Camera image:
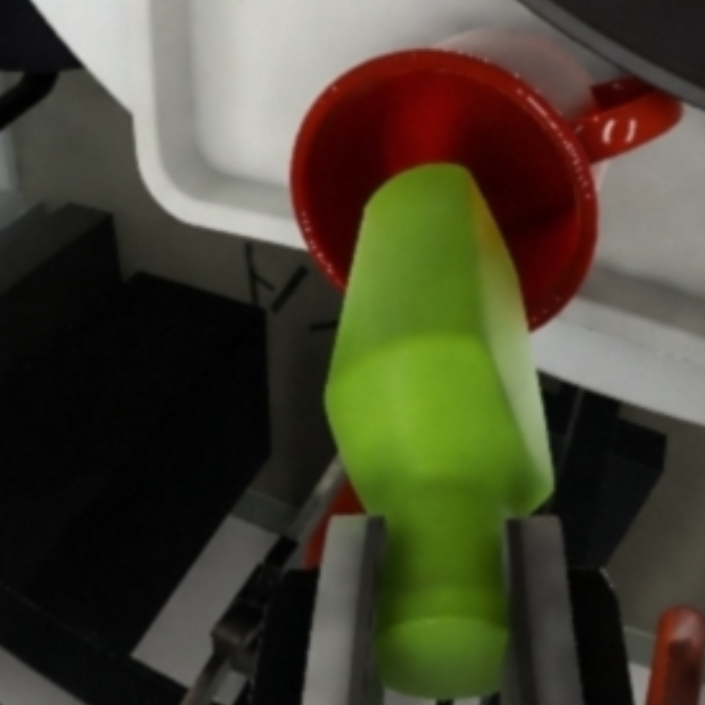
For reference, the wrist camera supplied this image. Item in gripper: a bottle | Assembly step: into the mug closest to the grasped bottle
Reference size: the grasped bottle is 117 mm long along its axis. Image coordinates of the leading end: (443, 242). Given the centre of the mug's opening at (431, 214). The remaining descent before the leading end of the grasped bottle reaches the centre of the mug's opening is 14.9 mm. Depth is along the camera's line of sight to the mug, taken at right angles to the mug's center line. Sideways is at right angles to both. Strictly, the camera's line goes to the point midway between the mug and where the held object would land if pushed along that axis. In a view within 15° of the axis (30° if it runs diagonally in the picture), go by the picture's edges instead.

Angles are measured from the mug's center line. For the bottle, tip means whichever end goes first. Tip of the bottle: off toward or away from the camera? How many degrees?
Away, 12°
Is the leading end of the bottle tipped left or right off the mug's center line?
left
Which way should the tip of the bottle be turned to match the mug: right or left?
Right
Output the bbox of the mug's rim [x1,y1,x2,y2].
[300, 69, 579, 338]
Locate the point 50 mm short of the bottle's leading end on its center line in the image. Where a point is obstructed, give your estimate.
(445, 353)
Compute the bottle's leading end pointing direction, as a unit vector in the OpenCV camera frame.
[0.03, -0.62, 0.78]
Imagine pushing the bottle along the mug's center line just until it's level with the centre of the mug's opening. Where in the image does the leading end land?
(460, 219)
